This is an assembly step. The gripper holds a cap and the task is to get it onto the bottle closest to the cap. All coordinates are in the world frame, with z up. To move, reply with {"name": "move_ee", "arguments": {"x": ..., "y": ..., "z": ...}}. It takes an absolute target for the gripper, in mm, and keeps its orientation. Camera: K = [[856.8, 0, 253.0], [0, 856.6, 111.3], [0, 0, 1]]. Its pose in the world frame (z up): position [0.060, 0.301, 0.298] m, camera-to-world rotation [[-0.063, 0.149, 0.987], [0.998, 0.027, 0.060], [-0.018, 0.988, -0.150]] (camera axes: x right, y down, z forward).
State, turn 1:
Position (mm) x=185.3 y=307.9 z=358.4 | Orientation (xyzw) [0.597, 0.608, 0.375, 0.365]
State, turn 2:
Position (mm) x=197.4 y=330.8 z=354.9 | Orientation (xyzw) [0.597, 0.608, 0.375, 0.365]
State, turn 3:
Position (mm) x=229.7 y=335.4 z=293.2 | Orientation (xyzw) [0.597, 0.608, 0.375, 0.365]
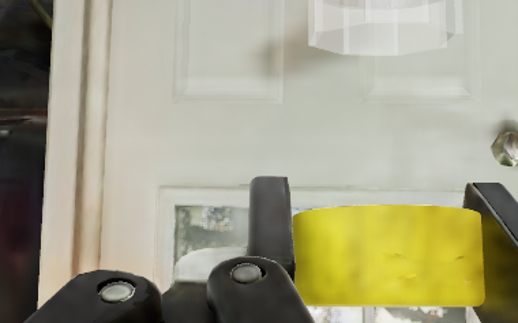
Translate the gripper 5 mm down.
{"name": "move_ee", "arguments": {"x": 229.7, "y": 335.4, "z": 288.2}}
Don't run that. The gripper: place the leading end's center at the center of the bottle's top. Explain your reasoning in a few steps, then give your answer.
Now at x=229.7 y=335.4 z=293.2
Move by x=-1.6 y=-0.4 z=-32.8
x: 229.7 - 1.6 = 228.1
y: 335.4 - 0.4 = 335.0
z: 293.2 - 32.8 = 260.4
Answer: {"name": "move_ee", "arguments": {"x": 228.1, "y": 335.0, "z": 260.4}}
